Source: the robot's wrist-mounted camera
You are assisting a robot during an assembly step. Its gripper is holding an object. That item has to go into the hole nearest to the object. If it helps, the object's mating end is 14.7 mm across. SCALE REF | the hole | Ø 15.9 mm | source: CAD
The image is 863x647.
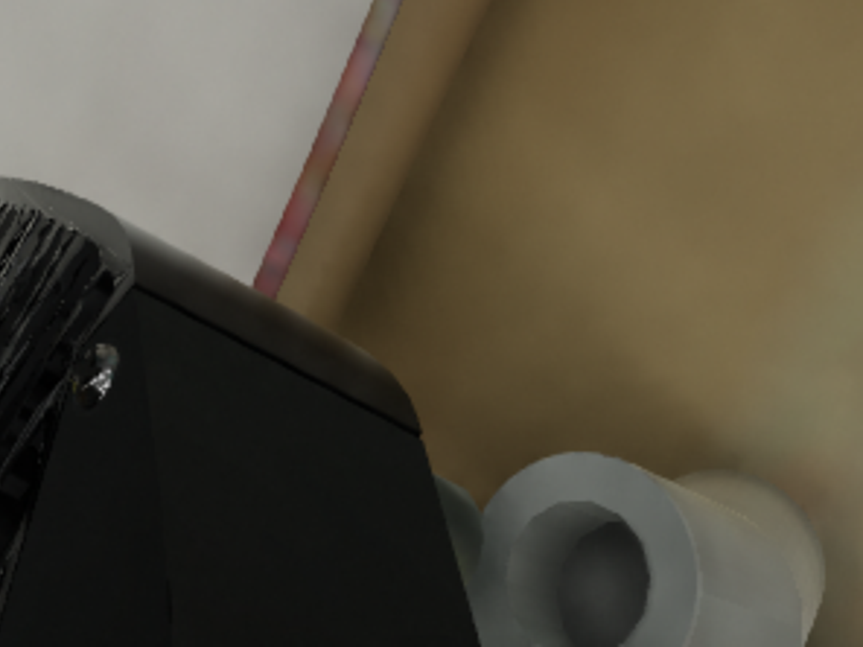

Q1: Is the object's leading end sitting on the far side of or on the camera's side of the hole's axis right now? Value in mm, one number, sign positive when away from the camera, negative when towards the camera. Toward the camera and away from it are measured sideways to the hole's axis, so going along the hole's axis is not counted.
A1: 15

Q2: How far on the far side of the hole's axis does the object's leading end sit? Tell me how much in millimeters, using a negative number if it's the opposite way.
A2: 15

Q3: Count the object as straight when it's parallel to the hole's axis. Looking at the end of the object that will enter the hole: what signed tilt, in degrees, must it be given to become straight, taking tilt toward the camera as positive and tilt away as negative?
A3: -15°

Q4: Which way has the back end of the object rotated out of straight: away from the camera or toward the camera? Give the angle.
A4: Away from the camera, 15°

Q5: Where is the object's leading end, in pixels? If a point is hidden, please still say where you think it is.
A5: (444, 547)

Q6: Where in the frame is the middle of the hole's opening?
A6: (576, 578)

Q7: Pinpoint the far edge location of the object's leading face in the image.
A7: (401, 532)

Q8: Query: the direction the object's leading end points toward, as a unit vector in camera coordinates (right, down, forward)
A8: [0.78, 0.38, 0.49]

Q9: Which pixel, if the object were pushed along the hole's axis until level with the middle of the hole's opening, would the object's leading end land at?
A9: (452, 550)
